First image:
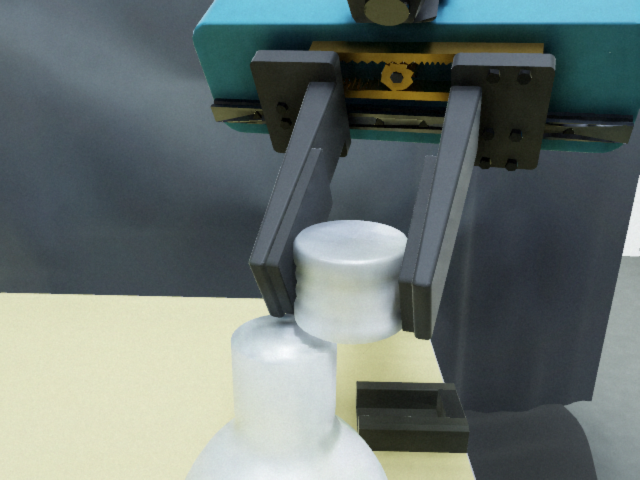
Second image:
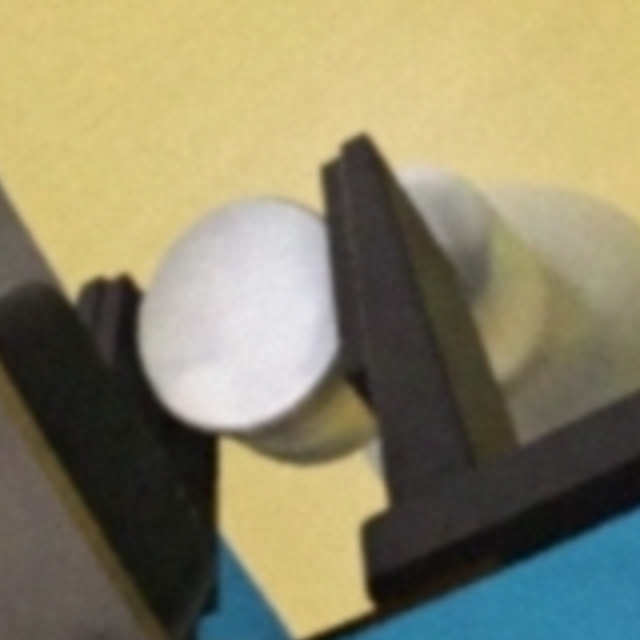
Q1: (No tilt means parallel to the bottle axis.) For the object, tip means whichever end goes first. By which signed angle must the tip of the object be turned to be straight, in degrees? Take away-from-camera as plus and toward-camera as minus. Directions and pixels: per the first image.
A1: -2°
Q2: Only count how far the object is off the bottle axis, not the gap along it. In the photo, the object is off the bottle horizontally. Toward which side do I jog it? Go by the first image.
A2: The left side
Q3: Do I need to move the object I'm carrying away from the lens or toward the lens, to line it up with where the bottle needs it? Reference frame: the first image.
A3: I need to move it toward the lens.
